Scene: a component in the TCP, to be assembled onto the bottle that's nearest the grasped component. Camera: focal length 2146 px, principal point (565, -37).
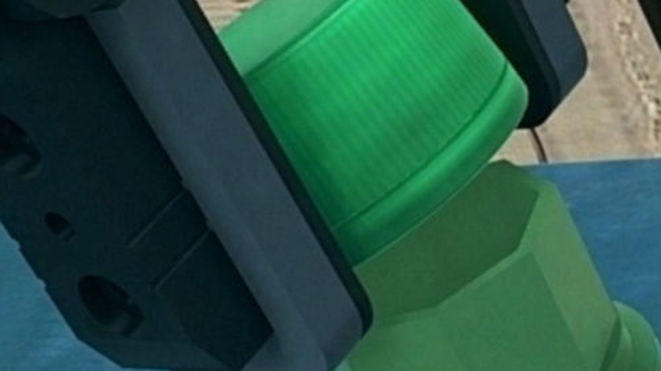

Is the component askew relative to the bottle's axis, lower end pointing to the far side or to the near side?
near side

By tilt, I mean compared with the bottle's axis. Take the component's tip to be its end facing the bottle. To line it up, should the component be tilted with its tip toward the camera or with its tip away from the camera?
Tilt it 10° with its tip away from the camera.

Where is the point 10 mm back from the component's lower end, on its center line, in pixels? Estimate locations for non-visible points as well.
(320, 101)

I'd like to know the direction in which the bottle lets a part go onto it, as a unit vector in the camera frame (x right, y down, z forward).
[0.38, 0.85, 0.37]

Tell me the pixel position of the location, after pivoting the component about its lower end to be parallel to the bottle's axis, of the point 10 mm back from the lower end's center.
(339, 97)

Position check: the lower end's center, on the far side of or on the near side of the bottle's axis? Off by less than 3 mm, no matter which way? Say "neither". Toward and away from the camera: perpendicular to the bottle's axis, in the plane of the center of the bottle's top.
far side

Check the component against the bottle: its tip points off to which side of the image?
Right

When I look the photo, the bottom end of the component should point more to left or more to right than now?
left

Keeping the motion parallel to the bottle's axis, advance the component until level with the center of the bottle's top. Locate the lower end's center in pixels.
(406, 229)

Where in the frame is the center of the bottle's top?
(423, 244)

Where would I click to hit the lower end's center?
(387, 190)
